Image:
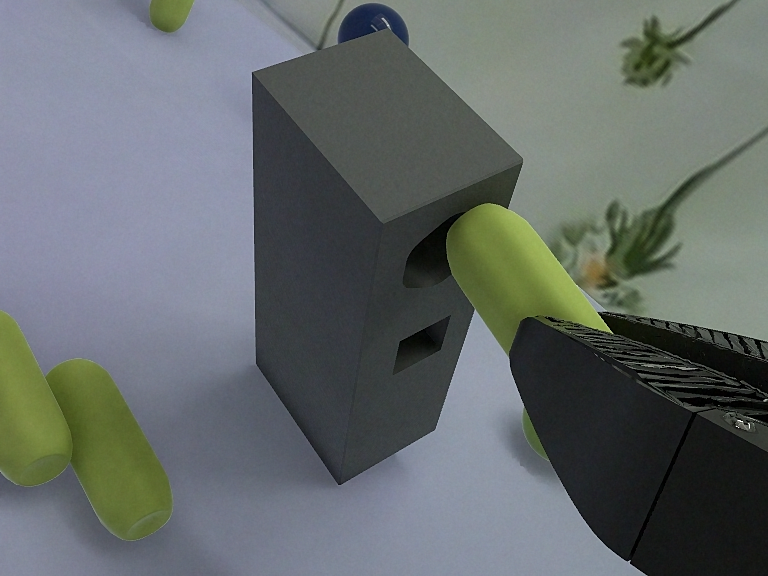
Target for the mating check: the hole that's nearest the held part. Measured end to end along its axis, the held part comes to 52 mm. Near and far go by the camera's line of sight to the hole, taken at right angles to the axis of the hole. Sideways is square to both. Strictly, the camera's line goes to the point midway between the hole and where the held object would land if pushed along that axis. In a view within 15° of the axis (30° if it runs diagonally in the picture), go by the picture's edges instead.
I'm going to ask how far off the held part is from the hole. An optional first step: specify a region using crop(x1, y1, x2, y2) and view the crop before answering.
crop(340, 100, 650, 410)
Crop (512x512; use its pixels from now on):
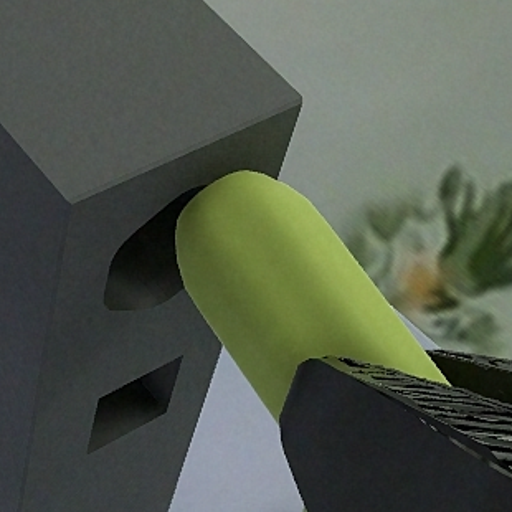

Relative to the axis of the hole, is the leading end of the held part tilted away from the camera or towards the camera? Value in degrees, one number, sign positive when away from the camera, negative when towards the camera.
-3.3

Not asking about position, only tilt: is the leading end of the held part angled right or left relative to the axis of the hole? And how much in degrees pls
6.6° right

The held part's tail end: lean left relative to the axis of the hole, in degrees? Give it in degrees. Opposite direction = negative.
6.6

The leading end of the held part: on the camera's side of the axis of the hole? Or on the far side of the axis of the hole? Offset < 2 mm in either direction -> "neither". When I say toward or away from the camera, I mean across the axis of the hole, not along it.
Camera's side

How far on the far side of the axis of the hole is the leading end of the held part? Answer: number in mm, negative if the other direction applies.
-5

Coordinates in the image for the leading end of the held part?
(215, 201)

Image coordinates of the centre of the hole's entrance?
(174, 249)

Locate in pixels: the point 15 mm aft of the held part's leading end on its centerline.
(275, 284)

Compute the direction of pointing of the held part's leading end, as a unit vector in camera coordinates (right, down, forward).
[-0.50, -0.77, 0.39]

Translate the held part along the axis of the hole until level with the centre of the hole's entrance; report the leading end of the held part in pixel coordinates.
(211, 196)
